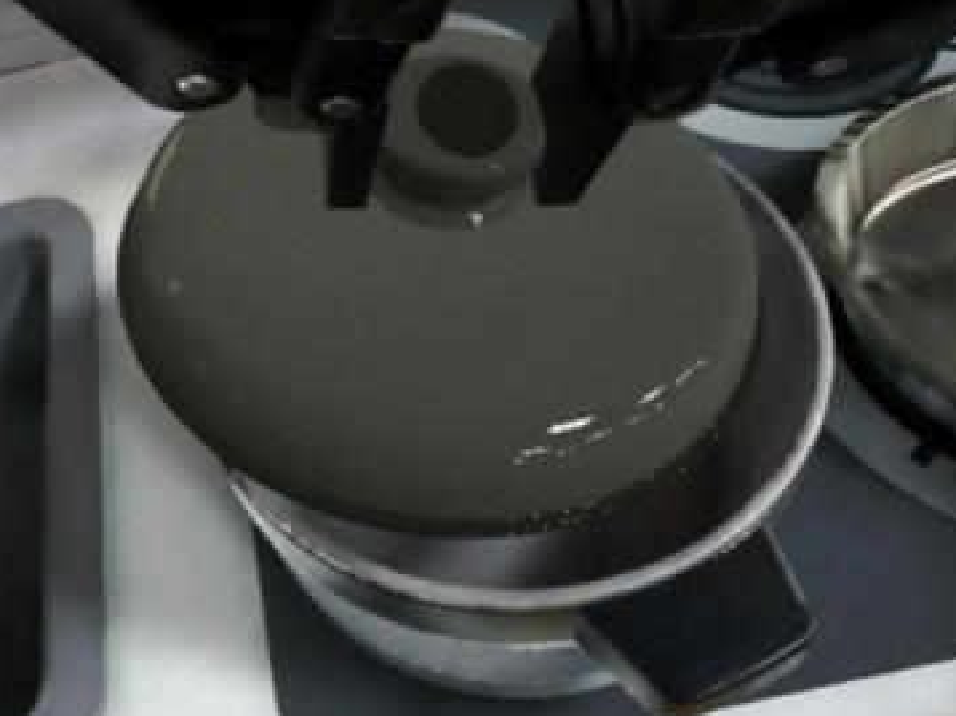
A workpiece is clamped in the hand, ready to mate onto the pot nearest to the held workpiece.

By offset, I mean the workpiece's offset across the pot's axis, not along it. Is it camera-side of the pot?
No.

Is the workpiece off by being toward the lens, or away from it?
Away from the lens, 2 mm.

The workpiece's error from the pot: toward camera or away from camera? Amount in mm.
Away from camera, 2 mm.

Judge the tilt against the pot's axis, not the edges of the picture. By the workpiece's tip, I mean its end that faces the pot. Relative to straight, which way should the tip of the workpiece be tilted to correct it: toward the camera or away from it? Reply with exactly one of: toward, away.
away

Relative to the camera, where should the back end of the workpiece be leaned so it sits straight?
Toward the camera

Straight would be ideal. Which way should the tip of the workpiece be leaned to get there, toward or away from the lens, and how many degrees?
Away from the lens, 3°

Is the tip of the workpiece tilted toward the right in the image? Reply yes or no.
no

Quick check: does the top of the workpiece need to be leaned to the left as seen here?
Yes.

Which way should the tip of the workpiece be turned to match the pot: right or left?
Right

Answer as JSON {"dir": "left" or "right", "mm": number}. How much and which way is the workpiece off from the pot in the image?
{"dir": "left", "mm": 11}

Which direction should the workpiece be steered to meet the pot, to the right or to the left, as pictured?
It should be steered to the right.

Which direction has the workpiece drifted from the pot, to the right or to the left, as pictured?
It has drifted to the left.
